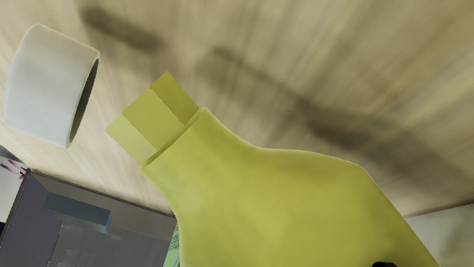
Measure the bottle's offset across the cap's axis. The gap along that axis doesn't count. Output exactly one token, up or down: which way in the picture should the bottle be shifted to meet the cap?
down
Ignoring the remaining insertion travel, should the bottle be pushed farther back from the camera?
Yes.
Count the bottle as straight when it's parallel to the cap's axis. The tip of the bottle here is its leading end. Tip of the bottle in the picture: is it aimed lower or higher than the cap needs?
higher
